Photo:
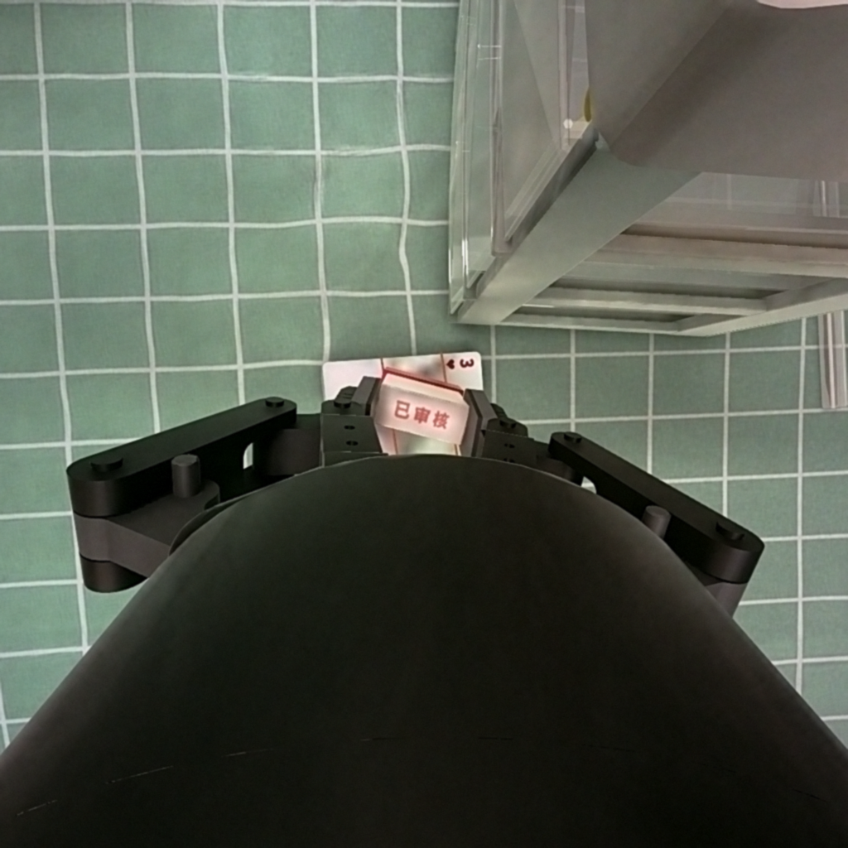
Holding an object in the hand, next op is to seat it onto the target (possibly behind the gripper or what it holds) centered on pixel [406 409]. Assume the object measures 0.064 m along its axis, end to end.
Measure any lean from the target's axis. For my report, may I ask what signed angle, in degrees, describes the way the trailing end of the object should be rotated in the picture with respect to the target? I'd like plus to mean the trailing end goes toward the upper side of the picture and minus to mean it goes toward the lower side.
+7°
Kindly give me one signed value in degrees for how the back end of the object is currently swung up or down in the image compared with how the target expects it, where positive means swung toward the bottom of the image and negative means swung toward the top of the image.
+7°
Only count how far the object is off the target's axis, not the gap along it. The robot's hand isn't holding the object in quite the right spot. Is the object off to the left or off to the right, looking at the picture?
It's off to the right.
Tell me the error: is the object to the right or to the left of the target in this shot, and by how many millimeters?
To the right, 5.8 millimeters
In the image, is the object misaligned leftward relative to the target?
No
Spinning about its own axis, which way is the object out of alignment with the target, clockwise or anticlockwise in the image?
It's out clockwise.
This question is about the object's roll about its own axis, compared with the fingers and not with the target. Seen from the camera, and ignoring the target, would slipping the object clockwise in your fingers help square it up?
No
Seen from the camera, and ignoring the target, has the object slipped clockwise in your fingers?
Yes
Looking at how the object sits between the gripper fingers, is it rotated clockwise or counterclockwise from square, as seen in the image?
Clockwise
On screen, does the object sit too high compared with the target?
Yes
